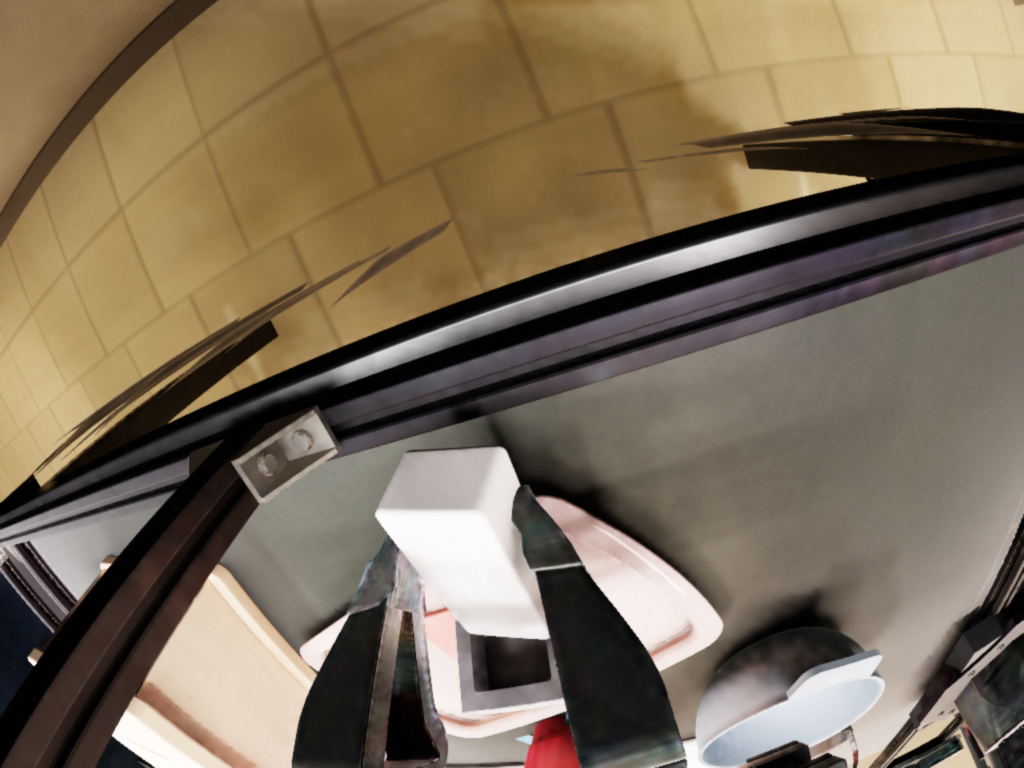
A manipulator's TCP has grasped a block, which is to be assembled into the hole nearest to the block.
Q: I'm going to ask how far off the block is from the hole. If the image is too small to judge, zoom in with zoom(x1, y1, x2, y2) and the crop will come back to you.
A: zoom(300, 338, 730, 768)
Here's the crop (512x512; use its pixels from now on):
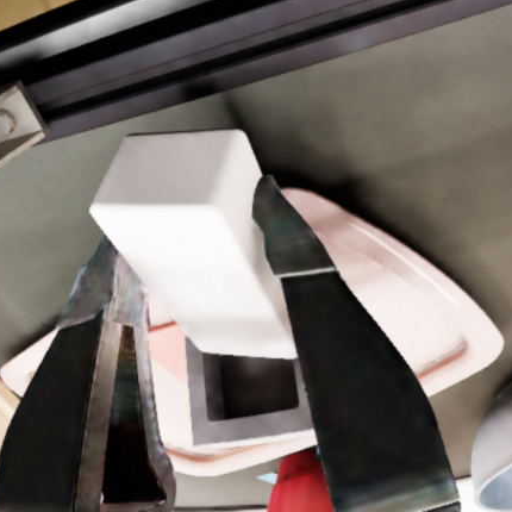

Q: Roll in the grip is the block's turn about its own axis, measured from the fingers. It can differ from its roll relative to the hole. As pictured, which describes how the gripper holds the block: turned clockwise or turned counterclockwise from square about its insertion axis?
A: It's held turned clockwise from square.

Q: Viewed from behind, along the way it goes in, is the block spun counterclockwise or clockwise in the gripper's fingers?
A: clockwise

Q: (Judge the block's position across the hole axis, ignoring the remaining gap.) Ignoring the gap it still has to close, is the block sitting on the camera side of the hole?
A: Yes

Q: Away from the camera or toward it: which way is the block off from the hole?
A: toward

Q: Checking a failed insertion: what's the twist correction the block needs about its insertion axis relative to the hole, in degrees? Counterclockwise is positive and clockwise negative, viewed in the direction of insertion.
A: 13°

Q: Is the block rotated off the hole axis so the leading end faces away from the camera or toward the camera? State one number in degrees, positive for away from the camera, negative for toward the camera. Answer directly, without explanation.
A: 6

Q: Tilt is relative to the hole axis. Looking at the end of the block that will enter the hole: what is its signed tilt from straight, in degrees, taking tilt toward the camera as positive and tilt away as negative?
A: -6°
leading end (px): (256, 322)
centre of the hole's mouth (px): (247, 378)
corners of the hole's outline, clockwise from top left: (201, 351), (288, 330), (300, 407), (207, 422)
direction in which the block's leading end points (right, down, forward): [0.28, 0.79, 0.54]
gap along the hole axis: 7.3 mm
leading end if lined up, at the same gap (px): (235, 376)
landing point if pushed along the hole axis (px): (267, 326)
